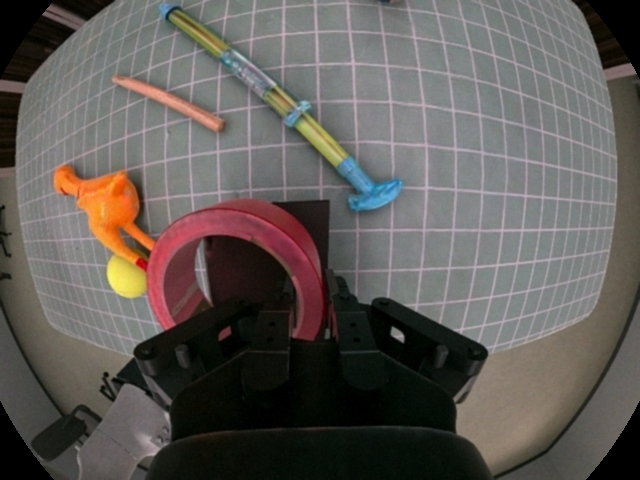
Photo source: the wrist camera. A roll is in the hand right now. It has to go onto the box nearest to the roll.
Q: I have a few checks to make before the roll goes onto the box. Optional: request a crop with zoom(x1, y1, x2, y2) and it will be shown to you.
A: zoom(80, 90, 410, 420)
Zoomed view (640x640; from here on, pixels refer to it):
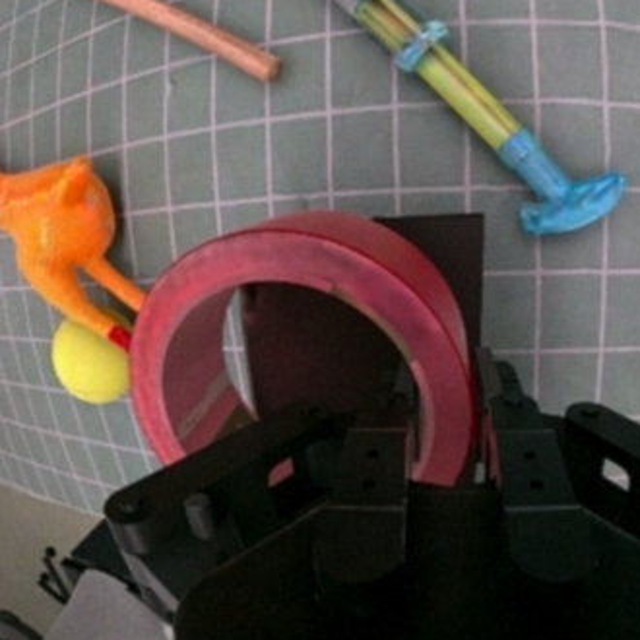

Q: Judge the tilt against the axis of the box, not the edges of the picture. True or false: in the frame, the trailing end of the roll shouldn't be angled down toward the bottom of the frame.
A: True

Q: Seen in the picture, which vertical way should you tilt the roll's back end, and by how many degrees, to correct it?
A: Up, 2°

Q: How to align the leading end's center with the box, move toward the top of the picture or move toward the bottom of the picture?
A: down

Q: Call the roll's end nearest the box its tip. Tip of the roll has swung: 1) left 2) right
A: 1

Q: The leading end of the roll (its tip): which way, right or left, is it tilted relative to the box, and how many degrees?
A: Left, 6°

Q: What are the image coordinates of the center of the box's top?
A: [354, 365]

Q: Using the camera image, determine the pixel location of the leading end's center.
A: [322, 356]

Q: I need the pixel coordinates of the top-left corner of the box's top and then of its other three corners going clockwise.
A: [231, 218], [485, 219], [476, 492], [263, 471]

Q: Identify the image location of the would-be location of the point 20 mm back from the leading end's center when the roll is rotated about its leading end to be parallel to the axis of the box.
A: [302, 379]

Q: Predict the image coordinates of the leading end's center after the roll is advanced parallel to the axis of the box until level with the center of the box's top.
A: [332, 344]
